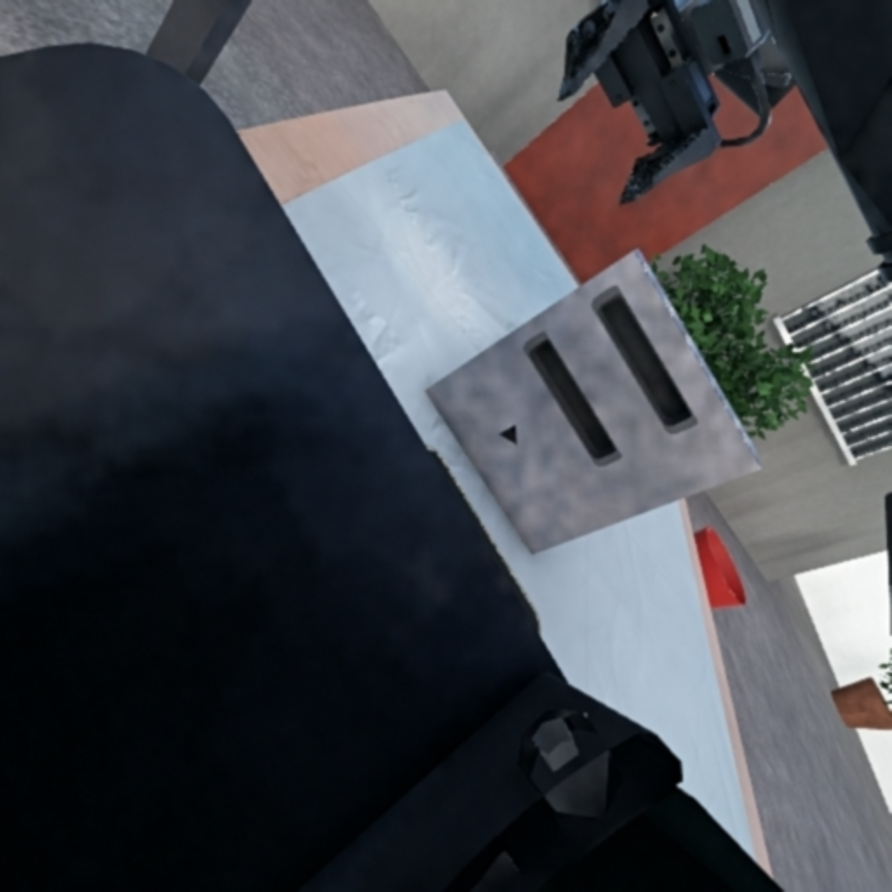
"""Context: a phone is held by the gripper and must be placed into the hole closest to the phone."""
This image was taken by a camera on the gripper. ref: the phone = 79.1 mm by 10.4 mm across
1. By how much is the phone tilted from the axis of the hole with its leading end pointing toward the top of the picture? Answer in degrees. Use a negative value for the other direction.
-4
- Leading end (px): [480, 536]
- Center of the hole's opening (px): [571, 401]
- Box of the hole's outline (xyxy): [529, 339, 615, 459]
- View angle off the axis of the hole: 19 deg
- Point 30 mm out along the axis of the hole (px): [562, 416]
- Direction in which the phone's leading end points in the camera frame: [0.40, -0.30, 0.87]
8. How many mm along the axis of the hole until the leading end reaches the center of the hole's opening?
Can't tell exactly at this size: roughly 162 to 196 mm. A closer look would help.
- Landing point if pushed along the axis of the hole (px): [569, 400]
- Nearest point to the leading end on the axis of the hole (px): [484, 538]
